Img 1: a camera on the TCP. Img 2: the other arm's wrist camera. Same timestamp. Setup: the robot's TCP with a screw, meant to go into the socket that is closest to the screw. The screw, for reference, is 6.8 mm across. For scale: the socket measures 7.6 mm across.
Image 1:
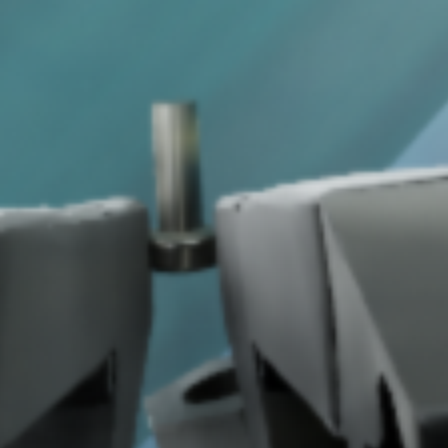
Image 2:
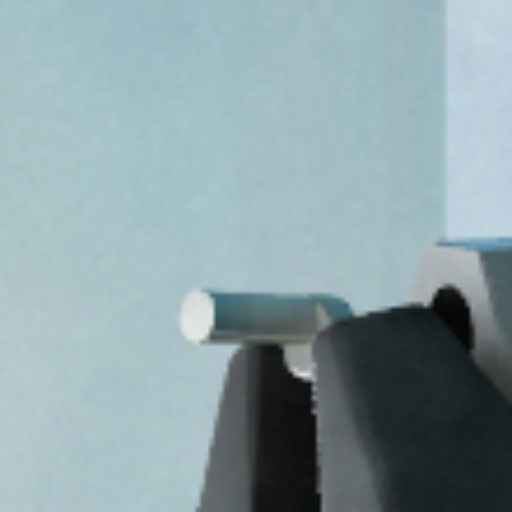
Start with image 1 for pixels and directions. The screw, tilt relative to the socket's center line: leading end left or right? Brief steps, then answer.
Leading end at [184, 265]
10 mm back along its center line: [178, 150]
If it were straight, that would be at [149, 156]
The difference has a component of 28.8 px right
At about 11.59 px/mm, that's 28.8 / 11.59 = 2.5 mm
Its back end leans asin(2.5 / 10) = 14° that way, so its leading end points left
So: Left

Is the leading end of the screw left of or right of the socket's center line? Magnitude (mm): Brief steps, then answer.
Leading end at [184, 265], socket at [224, 383]
Gap along the axis ≈ 10.9 mm
Pushed straight in, it lands at [221, 383]
Its miss has a component of 2.3 px left
Scale that way ≈ 11.59 px/mm
Offset = 2.3 / 11.59 = 0.2 mm
So: 0.2 mm left
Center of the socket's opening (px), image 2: [449, 331]
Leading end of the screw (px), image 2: [333, 337]
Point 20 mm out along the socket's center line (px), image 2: [234, 344]
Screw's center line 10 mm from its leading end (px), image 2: [240, 334]
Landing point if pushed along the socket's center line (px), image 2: [448, 331]

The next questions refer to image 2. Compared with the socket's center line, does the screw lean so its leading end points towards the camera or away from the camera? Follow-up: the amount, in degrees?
14° away
